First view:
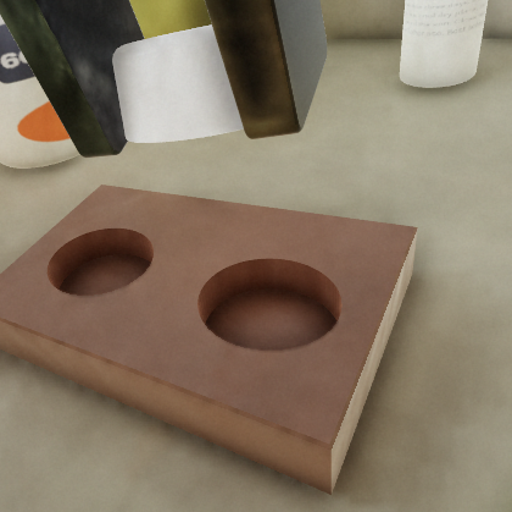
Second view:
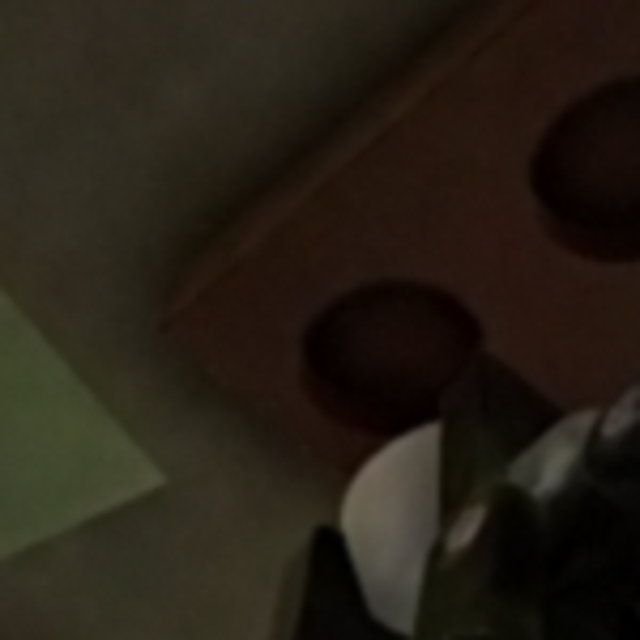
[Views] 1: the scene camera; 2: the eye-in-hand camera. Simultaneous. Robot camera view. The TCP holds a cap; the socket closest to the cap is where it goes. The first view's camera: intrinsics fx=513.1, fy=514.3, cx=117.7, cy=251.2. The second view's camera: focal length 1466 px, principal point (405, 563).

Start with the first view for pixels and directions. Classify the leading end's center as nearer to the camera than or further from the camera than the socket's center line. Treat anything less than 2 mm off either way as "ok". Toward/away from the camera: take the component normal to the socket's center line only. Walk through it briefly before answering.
The first view: leading end at (200, 125), socket at (266, 300)
The second view: leading end at (442, 494), socket at (391, 361)
Let g be the gap along the axis, d the offset away from the first view's camera, and s the offset to the right in the first view
s ≈ -7.3 mm
In the first view it looks 28.2 mm out along the axis: 0.73 g + 0.68 d + 0.03 s = 28.2
In the second view it looks 5.7 mm across the axis (right is positive): 0.94 d - 0.33 s = 5.7
Solving: g = 35.7 mm, d = 3.5 mm
Answer: further

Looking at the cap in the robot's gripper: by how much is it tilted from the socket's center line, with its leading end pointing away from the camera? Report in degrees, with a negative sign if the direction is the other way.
-15
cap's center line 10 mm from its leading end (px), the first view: (192, 59)
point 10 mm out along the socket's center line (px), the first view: (262, 258)
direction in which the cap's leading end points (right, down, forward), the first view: [0.18, 0.92, 0.34]
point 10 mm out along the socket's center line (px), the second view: (392, 404)
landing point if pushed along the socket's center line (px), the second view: (432, 324)
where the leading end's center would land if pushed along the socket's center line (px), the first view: (226, 292)

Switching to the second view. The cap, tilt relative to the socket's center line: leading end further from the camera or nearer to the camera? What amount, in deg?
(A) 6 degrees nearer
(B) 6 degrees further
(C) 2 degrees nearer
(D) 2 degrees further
A

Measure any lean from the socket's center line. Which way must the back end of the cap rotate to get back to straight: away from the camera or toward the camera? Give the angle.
Toward the camera, 6°

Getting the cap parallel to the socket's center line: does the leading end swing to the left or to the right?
right

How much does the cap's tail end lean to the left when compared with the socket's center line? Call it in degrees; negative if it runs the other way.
-14
